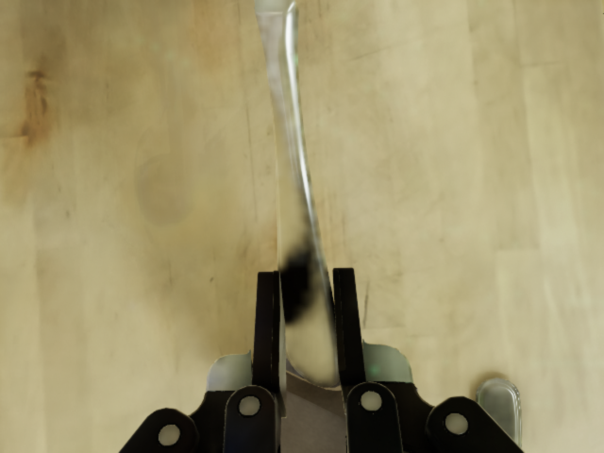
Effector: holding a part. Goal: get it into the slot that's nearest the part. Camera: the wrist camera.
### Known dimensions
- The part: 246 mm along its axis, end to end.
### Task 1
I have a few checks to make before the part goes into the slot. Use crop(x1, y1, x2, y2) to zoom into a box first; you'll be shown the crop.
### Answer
crop(210, 103, 560, 453)
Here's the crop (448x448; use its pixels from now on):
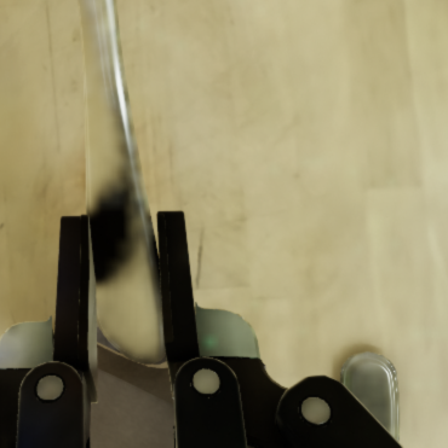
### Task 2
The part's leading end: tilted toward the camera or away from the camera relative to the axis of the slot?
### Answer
Away
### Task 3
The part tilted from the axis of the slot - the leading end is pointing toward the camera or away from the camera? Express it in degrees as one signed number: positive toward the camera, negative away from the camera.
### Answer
-14
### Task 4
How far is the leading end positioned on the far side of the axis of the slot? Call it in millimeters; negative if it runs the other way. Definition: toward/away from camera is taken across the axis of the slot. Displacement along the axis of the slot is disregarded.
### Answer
-11.5
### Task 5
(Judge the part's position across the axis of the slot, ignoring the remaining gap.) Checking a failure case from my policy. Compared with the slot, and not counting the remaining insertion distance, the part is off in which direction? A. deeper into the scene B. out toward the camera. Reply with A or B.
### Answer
B
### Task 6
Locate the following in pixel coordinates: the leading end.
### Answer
(132, 353)
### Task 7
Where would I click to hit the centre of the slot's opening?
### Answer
(129, 343)
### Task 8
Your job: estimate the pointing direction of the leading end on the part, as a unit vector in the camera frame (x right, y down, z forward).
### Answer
[0.09, 0.85, 0.52]
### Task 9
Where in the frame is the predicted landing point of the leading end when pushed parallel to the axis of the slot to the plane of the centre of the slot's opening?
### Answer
(134, 367)
